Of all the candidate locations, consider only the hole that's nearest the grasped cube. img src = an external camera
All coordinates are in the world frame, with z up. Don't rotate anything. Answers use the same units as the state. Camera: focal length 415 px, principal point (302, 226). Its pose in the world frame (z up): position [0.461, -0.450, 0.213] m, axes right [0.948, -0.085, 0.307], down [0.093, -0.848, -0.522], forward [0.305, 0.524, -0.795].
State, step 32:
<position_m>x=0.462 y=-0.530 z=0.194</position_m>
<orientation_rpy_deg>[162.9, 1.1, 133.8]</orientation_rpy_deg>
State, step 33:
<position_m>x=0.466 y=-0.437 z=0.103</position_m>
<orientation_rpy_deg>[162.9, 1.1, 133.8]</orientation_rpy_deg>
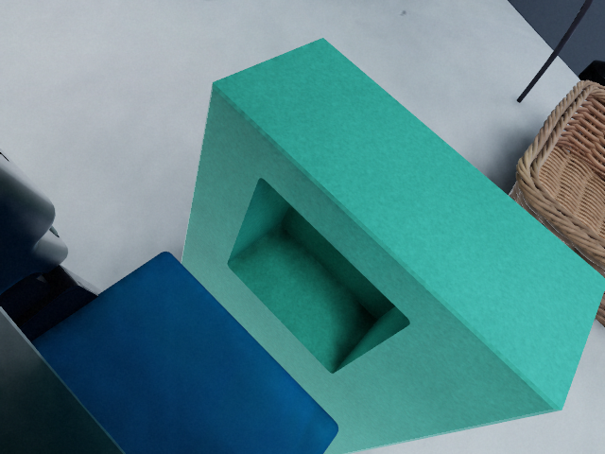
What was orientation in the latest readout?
[162.9, 1.1, 133.8]
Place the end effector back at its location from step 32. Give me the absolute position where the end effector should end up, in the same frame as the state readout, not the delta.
x=0.462 y=-0.530 z=0.194
